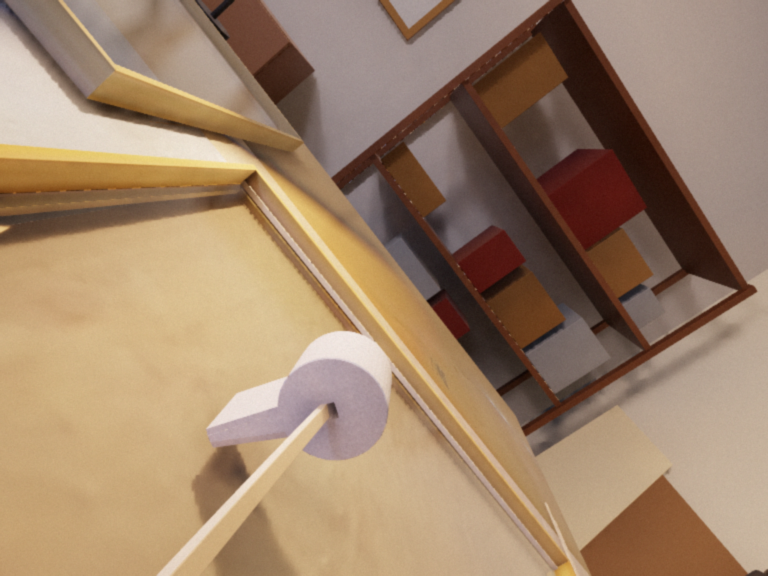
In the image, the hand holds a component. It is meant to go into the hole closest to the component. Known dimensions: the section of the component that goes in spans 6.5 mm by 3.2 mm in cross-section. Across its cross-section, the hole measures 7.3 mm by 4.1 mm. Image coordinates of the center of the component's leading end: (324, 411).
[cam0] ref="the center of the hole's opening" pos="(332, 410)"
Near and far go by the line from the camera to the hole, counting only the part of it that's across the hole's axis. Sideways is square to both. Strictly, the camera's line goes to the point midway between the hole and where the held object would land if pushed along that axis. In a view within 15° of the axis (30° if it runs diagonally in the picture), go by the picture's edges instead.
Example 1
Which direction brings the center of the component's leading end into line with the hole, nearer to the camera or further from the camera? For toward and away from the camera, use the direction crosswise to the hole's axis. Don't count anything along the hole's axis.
further
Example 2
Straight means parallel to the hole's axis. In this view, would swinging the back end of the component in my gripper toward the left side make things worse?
Yes
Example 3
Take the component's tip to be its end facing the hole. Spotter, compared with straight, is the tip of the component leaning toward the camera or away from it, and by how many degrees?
Away from the camera, 7.3°
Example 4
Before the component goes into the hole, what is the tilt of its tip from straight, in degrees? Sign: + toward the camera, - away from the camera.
-7.3°
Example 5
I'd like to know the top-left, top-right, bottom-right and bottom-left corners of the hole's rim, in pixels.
(325, 404), (334, 402), (339, 417), (330, 419)
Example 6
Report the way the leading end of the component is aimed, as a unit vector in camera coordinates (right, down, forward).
[0.14, -0.05, 0.99]
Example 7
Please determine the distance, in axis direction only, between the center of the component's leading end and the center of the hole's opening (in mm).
4.6 mm
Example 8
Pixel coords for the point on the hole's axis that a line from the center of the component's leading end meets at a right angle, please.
(330, 416)
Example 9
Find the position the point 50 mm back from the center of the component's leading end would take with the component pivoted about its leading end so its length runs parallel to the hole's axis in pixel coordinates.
(293, 488)
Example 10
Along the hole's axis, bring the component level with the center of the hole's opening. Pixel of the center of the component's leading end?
(326, 406)
